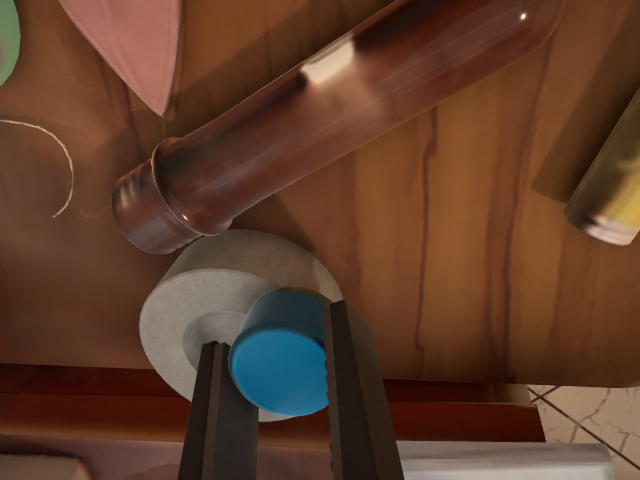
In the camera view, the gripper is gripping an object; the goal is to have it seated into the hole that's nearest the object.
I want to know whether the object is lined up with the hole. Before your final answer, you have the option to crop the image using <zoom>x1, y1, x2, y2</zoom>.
<zoom>80, 100, 460, 480</zoom>
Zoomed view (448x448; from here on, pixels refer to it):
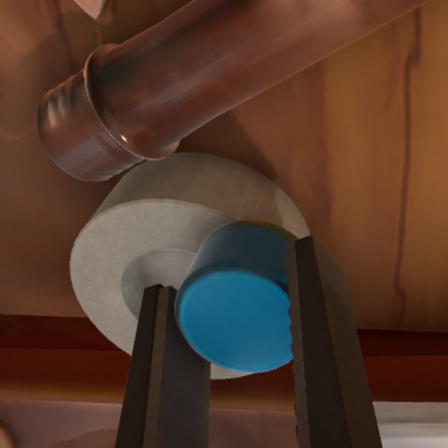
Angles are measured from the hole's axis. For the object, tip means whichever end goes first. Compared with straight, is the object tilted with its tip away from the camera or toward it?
It's tilted with its tip away from the camera.
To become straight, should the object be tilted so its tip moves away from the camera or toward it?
It should be tilted so its tip moves toward the camera.
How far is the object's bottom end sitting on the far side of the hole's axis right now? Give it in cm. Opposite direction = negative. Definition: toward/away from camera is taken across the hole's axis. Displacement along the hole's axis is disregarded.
-2.31
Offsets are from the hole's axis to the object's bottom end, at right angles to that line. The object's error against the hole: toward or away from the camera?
Toward
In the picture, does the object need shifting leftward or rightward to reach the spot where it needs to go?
It needs shifting leftward.
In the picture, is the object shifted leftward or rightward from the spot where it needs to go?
It's shifted rightward.
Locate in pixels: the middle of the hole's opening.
(183, 299)
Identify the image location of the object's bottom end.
(256, 271)
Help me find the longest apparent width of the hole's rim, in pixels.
131
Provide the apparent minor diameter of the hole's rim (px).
90
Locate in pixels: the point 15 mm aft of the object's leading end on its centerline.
(244, 307)
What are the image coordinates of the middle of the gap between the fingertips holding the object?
(244, 288)
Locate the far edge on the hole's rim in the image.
(169, 339)
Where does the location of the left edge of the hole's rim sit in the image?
(121, 276)
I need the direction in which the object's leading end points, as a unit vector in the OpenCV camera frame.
[0.15, -0.42, 0.90]
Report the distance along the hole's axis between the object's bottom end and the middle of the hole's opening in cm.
0.29 cm
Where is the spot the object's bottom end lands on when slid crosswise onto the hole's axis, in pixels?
(180, 306)
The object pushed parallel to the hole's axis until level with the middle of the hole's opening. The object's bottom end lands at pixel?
(258, 264)
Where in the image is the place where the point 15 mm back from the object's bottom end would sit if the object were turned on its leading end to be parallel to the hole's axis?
(243, 312)
